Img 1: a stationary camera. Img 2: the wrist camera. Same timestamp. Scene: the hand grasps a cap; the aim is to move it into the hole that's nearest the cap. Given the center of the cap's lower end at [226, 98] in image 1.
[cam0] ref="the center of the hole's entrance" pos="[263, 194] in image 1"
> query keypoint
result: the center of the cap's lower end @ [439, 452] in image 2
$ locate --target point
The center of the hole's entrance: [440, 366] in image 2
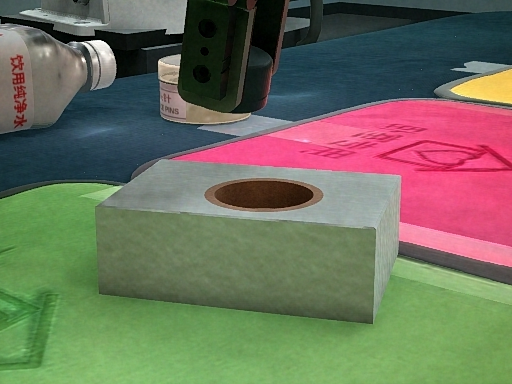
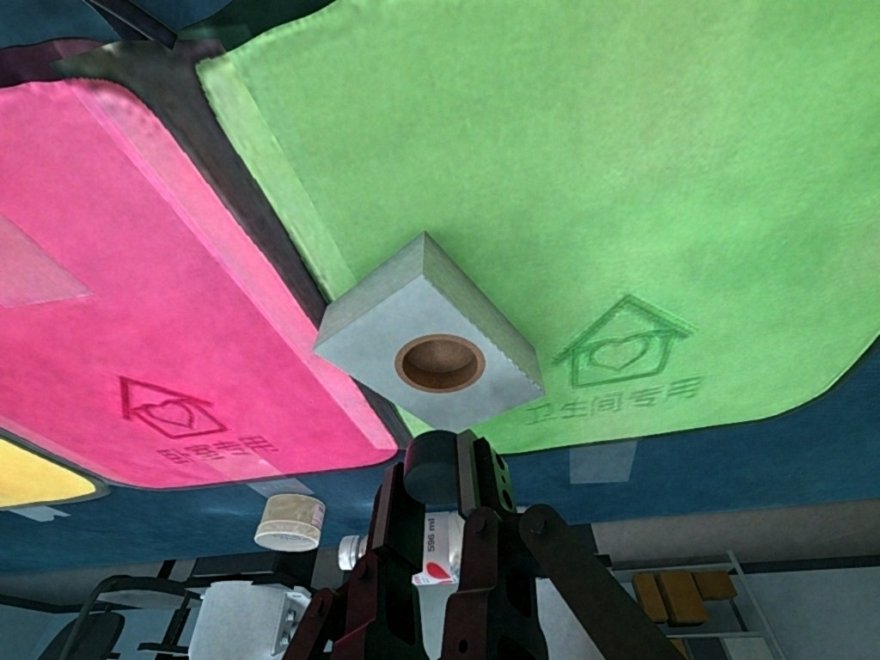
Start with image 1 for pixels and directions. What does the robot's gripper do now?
Tilt the cap's tail end 8° left and 11° to the far side, pivoting on its leading end. Move the cap 13 mm right and 19 mm to the near side. Then slide it straight in.
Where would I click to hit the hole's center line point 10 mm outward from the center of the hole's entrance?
[263, 166]
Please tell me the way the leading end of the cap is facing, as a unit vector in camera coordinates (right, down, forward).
[-0.15, 0.88, 0.45]
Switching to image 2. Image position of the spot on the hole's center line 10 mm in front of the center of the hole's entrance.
[440, 383]
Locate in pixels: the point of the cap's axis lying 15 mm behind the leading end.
[438, 481]
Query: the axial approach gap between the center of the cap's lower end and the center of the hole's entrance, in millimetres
30 mm
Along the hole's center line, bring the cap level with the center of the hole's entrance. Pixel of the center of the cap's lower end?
[439, 396]
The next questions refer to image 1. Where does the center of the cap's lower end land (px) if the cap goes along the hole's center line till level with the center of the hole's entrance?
[227, 179]
